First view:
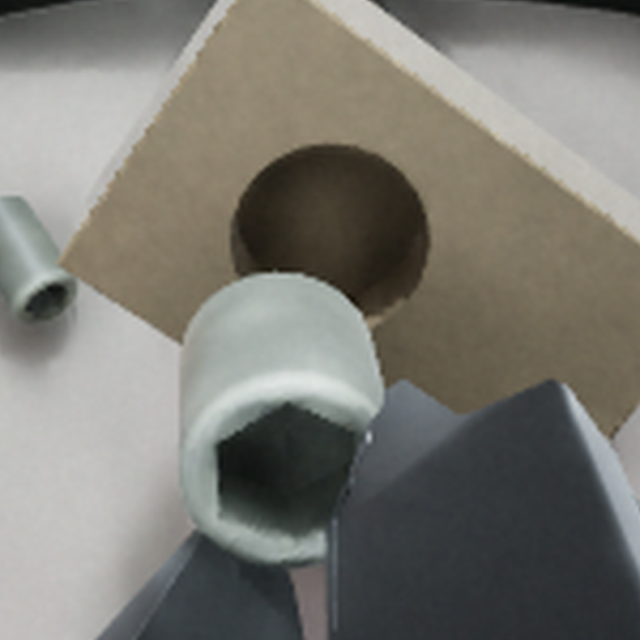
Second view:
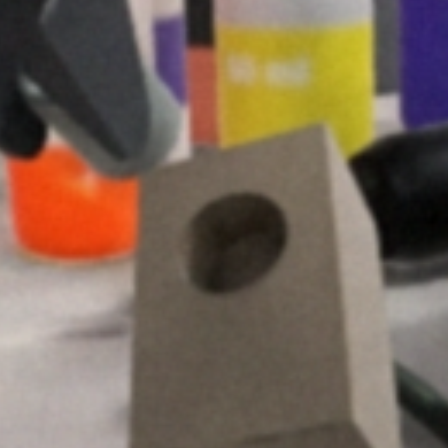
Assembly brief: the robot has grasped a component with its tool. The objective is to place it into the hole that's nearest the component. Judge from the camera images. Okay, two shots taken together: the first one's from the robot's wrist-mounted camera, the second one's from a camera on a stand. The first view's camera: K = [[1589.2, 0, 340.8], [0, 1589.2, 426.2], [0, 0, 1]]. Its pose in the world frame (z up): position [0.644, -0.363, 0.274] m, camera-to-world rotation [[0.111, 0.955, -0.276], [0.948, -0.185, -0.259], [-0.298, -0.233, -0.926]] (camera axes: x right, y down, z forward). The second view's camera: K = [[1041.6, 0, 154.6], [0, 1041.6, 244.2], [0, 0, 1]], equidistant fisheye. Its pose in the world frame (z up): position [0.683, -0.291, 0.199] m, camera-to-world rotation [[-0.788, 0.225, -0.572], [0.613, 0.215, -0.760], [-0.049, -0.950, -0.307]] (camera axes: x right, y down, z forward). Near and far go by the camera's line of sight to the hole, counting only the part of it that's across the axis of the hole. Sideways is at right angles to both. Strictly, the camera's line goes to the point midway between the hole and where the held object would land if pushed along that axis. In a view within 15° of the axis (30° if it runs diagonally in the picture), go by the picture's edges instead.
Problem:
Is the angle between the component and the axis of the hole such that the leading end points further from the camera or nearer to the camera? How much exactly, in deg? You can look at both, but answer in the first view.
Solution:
4.7 degrees nearer
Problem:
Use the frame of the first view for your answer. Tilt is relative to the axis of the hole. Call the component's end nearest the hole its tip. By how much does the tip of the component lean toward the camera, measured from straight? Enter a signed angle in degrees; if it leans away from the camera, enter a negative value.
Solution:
4.7°
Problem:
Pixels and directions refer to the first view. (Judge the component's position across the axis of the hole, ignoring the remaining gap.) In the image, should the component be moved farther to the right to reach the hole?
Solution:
Yes
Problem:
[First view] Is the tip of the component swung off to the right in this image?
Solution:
No.
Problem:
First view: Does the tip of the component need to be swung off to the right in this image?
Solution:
Yes.
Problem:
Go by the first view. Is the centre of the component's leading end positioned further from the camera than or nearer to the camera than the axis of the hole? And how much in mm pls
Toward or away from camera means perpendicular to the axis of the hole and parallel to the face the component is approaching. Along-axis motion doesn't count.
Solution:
1.9 mm further
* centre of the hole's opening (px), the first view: [330, 242]
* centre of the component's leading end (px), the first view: [276, 358]
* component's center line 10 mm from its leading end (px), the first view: [284, 423]
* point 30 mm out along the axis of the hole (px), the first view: [337, 369]
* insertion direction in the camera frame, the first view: [-0.02, -0.39, 0.92]
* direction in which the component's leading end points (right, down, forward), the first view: [-0.08, -0.46, 0.88]
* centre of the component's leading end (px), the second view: [135, 136]
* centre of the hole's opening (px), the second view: [230, 241]
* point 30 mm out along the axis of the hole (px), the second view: [139, 105]
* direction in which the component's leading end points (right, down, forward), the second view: [0.44, 0.45, 0.78]
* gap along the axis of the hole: 22.9 mm
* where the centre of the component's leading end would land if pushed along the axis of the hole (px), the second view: [204, 234]
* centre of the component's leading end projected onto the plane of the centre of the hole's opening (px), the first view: [280, 264]
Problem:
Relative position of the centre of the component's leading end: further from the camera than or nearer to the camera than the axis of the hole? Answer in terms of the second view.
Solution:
further
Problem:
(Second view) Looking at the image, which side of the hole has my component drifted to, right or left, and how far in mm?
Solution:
Left, 2.6 mm
